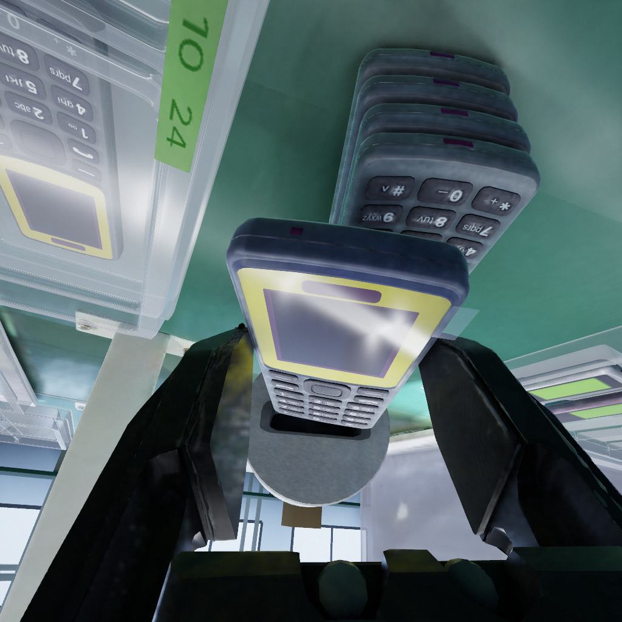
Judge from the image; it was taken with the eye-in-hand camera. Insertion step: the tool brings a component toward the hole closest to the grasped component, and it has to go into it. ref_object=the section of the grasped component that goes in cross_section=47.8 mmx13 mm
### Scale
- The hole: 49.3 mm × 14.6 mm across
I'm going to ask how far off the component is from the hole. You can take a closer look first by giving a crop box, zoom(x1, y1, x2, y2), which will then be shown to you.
zoom(190, 190, 540, 540)
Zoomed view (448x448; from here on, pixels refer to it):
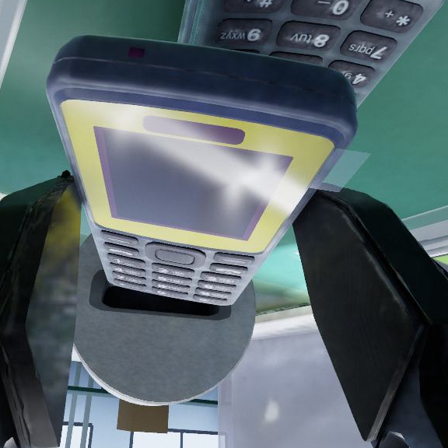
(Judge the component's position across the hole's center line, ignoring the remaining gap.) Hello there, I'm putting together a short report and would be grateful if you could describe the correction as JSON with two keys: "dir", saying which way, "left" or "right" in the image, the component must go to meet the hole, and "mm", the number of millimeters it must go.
{"dir": "left", "mm": 2}
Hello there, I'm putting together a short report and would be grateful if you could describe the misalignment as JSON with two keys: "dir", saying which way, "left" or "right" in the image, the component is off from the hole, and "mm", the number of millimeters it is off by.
{"dir": "right", "mm": 2}
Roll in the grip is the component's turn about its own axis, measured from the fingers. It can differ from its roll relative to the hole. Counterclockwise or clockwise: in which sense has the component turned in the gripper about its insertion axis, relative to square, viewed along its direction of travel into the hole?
Clockwise
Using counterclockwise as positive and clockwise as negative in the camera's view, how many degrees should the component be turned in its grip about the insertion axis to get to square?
+11°
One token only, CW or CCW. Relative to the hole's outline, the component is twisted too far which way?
CW
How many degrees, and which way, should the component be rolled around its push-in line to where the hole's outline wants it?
7° counterclockwise.
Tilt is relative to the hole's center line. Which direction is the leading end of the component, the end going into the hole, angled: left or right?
right
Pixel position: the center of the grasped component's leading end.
x=170, y=284
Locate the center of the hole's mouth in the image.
x=161, y=293
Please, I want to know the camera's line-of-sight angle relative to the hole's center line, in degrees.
14°
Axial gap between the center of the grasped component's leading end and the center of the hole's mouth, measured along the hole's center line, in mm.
Can't tell exactly when looking along the axis: roughly 1 to 22 mm. A look from the side would settle it.
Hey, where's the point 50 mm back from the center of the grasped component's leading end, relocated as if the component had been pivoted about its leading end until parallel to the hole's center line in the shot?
x=191, y=241
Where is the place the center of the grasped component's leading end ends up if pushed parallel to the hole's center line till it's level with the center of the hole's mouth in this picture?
x=165, y=294
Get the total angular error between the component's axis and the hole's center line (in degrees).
5°
